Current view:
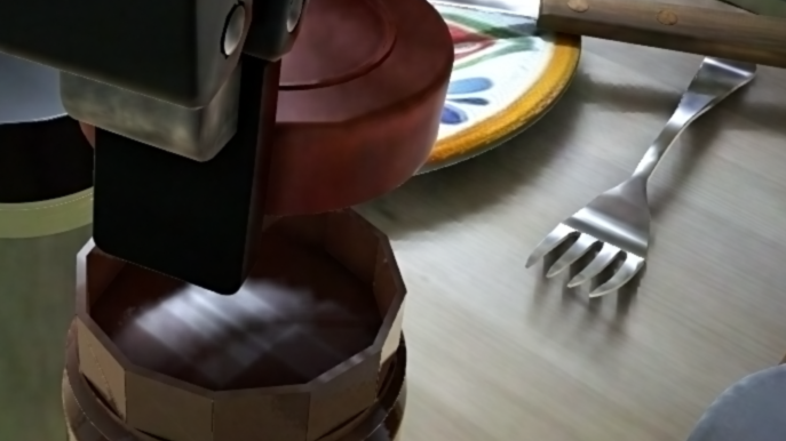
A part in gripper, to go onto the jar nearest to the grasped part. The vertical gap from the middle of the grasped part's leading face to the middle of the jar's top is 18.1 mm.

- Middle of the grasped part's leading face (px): (259, 102)
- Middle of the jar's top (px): (240, 273)
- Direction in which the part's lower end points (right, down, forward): [-0.10, 0.82, 0.56]
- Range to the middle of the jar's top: 16.0 cm
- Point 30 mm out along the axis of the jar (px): (246, 103)
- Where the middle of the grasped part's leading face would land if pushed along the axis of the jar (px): (255, 195)
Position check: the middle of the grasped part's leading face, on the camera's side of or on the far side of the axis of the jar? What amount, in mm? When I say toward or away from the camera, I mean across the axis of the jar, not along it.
Far side, 19 mm
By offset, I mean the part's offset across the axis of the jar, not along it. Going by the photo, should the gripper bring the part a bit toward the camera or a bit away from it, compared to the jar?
A bit toward the camera, 19 mm.
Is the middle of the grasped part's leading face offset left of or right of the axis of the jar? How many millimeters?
Right, 2 mm
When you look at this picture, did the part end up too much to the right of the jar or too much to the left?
right
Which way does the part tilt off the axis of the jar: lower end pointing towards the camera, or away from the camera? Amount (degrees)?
Away, 1 deg
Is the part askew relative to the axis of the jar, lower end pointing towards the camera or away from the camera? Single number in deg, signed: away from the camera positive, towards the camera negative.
+1
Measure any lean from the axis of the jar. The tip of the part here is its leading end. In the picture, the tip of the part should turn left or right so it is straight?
right
